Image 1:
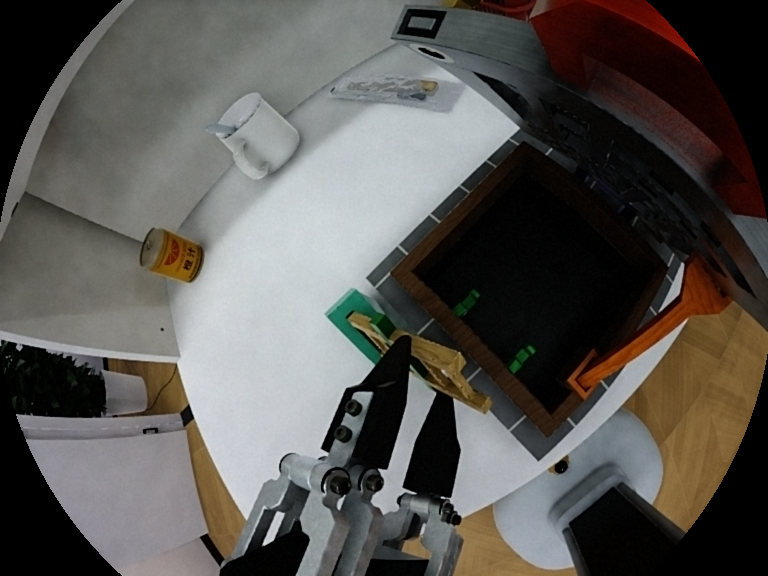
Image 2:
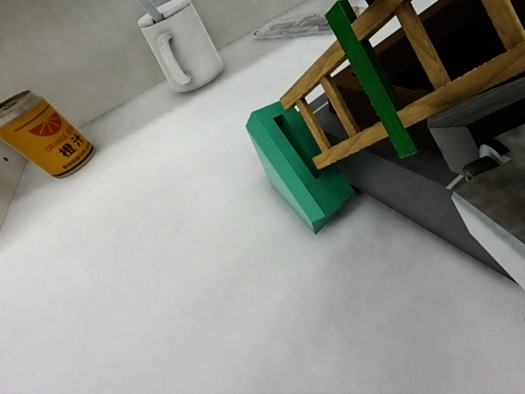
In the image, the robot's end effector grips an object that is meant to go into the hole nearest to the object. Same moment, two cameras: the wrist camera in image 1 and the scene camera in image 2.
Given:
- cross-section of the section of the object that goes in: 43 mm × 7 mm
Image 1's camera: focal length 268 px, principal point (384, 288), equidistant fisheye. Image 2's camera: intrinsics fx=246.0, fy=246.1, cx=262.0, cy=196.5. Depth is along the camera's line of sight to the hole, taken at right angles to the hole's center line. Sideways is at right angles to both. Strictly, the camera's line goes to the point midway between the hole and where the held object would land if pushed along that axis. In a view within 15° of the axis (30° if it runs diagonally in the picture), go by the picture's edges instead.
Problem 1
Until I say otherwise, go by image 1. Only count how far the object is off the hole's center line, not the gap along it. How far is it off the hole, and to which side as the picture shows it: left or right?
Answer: 3.0 mm to the left

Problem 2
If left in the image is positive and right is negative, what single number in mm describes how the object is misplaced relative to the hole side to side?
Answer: +3.0 mm

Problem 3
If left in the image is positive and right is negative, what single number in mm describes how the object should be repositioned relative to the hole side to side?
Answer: -3.0 mm

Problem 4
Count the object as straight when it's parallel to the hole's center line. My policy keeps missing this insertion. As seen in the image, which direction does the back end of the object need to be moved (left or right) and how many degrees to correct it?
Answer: Left, 11 degrees

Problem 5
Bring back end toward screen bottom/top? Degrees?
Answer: Toward screen top, 2°

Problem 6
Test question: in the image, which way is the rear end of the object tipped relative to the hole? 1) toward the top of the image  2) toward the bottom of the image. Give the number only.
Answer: 2

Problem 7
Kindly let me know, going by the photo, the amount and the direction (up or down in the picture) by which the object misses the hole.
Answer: Up, 1.4 mm
